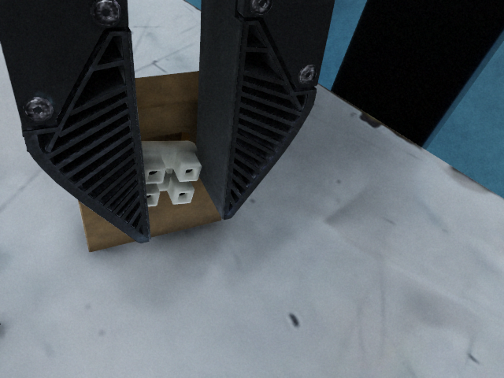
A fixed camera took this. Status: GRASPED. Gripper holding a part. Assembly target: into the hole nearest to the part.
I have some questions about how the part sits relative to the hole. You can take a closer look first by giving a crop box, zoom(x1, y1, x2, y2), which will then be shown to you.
zoom(70, 110, 200, 240)
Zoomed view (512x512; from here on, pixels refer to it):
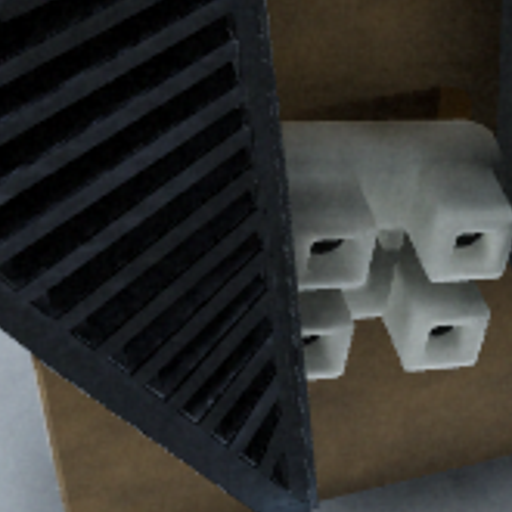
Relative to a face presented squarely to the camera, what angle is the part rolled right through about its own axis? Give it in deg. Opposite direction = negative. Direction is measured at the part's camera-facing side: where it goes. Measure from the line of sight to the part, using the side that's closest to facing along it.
+28
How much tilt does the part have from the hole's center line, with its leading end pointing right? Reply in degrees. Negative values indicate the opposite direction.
-2
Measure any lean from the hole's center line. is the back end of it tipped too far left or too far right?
right
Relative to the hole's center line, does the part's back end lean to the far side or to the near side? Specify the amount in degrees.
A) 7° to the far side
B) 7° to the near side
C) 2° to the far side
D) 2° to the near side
B
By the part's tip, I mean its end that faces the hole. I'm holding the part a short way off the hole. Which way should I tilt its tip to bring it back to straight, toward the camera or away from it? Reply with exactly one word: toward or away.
toward
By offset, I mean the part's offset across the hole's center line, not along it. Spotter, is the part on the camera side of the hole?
Yes
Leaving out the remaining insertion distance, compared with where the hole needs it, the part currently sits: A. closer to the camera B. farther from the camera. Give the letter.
A
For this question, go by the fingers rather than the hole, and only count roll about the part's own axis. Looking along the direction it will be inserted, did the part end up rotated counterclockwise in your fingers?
No
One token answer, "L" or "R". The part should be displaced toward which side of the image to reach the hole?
L
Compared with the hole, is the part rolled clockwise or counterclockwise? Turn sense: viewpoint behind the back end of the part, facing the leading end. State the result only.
Clockwise
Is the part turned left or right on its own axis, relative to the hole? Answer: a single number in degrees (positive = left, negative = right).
-12
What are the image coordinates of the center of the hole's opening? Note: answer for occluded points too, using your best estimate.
(330, 184)
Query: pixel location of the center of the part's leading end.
(344, 192)
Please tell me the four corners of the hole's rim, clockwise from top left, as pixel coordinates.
(178, 129), (474, 81), (459, 230), (191, 282)
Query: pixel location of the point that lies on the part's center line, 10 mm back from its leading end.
(378, 269)
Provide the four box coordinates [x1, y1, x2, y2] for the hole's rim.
[178, 81, 474, 282]
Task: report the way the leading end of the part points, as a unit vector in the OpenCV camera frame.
[-0.41, -0.68, 0.61]
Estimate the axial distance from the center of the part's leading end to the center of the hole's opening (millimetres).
3.8
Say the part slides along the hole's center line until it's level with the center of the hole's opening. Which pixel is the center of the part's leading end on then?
(332, 160)
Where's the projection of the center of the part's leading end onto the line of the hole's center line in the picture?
(341, 215)
